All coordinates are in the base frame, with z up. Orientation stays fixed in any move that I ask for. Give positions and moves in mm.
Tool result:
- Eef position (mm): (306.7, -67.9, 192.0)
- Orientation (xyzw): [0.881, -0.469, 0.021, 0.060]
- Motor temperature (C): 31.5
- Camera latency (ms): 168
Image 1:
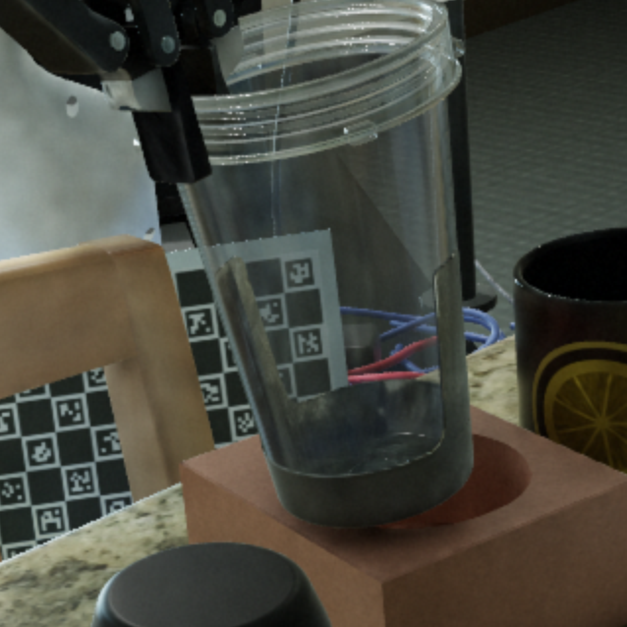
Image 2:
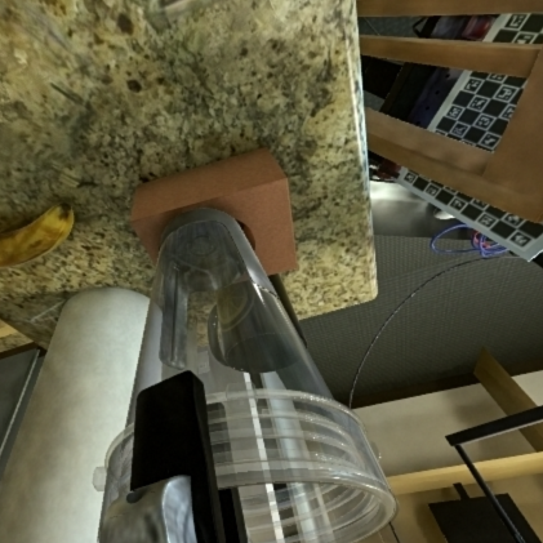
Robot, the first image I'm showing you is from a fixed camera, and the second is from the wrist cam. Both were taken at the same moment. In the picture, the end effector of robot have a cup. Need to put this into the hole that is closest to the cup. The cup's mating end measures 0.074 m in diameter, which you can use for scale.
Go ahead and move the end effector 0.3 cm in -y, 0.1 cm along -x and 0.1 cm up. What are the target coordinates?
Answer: (305.7, -70.9, 193.0)
